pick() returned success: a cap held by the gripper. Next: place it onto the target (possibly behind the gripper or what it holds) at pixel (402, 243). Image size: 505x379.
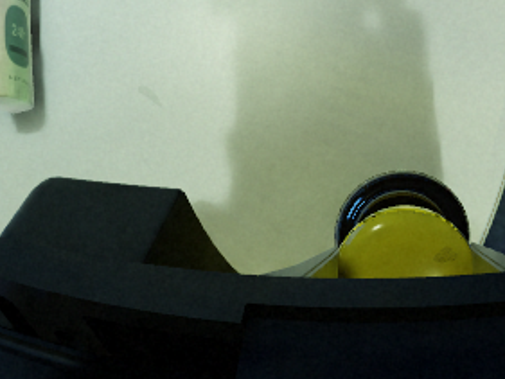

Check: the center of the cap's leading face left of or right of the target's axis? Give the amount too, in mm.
1 mm right

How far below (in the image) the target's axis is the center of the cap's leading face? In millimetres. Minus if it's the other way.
7

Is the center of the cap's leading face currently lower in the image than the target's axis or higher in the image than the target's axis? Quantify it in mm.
7 mm lower

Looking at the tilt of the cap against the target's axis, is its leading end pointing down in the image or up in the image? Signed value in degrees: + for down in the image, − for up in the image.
-4

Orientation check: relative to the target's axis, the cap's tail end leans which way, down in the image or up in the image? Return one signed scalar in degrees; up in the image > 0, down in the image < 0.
-4

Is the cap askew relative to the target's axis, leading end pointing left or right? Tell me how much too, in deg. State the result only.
0°

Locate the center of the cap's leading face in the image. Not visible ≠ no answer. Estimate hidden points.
(404, 268)

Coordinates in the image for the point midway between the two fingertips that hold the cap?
(401, 256)

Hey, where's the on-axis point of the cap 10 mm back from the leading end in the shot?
(405, 275)

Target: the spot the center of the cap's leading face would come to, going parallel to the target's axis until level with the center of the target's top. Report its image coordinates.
(404, 264)
